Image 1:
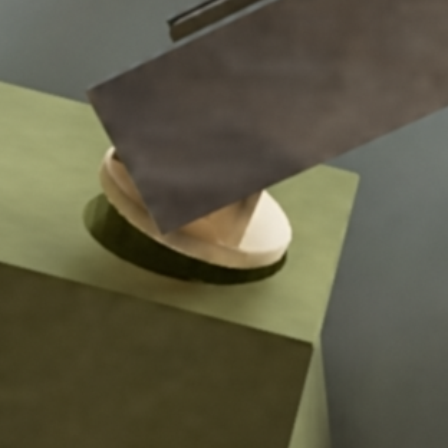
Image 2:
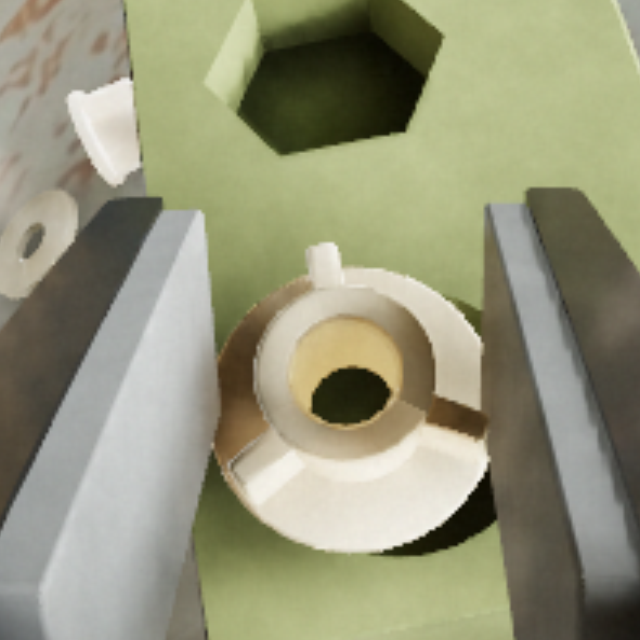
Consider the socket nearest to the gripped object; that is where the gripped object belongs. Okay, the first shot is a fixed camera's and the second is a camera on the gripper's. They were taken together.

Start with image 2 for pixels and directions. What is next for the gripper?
Tilt the gripped object's tail end 10.9° away from the viewer, pivoting on its leading end. Move the gripped object 4 mm to the right. Then push it straight in.
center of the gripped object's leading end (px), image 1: (190, 211)
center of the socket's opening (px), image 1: (184, 234)
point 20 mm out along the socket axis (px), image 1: (220, 83)
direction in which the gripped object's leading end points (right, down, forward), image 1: [-0.39, 0.85, 0.35]
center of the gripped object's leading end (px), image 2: (353, 410)
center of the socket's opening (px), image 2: (399, 417)
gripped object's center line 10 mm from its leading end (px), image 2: (349, 391)
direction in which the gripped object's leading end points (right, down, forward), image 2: [0.04, 0.07, 1.00]
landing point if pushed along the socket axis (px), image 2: (357, 428)
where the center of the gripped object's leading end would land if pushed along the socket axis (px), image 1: (182, 248)

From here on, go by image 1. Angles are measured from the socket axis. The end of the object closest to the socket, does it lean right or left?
It leans left.

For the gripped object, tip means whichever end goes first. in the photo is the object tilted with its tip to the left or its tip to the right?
left
